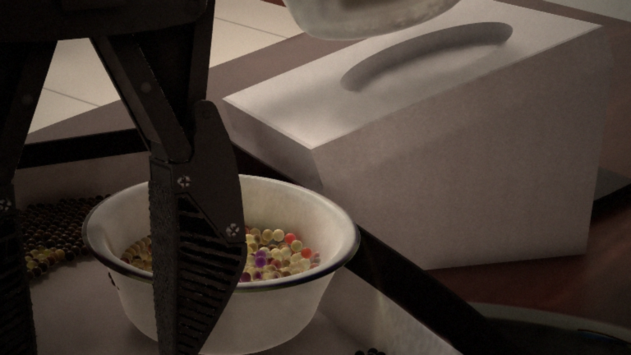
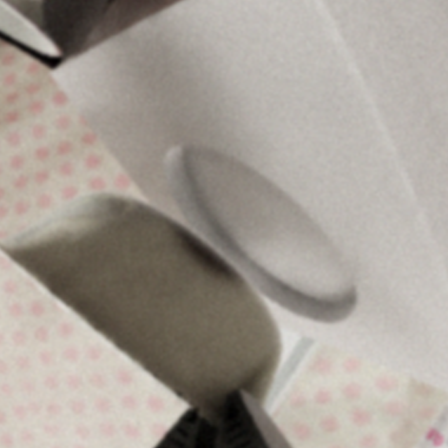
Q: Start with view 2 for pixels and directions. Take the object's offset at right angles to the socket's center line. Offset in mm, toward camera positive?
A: 6.6 mm
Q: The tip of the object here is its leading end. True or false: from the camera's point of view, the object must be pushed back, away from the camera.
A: True
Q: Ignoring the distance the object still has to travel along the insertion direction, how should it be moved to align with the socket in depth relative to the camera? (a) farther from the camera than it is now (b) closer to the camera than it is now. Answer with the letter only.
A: a
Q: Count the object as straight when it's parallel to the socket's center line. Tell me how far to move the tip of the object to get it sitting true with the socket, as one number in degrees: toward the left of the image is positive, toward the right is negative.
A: -4°
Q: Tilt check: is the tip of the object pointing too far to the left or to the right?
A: left
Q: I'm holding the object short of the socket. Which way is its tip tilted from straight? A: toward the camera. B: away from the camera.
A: A
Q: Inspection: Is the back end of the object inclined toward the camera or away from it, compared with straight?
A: The back end is inclined 2° away from the camera.
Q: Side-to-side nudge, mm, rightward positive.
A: 10.6 mm
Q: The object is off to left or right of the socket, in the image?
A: Left
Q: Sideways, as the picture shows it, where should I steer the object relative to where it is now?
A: Further right
